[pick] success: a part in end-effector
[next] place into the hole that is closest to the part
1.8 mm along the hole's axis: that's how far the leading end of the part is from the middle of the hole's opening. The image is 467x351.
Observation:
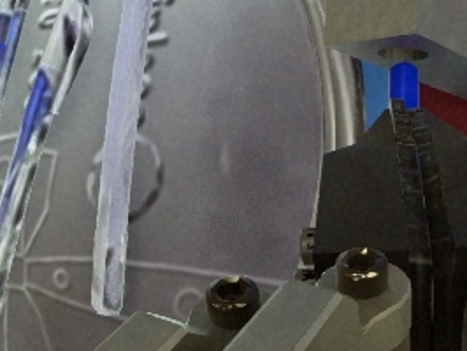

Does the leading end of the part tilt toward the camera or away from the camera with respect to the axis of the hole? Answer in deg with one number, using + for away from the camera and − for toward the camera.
10
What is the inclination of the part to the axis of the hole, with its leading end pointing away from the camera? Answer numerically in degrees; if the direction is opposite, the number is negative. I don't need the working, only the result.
10
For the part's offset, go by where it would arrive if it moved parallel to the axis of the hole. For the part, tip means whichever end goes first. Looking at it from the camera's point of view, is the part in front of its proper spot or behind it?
behind
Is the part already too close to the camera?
No
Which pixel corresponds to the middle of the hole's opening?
(403, 54)
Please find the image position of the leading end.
(403, 65)
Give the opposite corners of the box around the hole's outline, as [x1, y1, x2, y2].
[377, 47, 428, 60]
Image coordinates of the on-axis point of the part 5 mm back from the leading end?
(403, 88)
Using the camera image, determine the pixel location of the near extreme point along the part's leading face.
(403, 59)
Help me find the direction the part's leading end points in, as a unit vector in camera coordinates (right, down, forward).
[0.01, -0.94, 0.33]
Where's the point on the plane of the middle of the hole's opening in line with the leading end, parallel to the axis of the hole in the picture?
(403, 56)
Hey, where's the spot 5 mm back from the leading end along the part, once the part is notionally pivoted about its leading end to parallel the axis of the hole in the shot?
(402, 89)
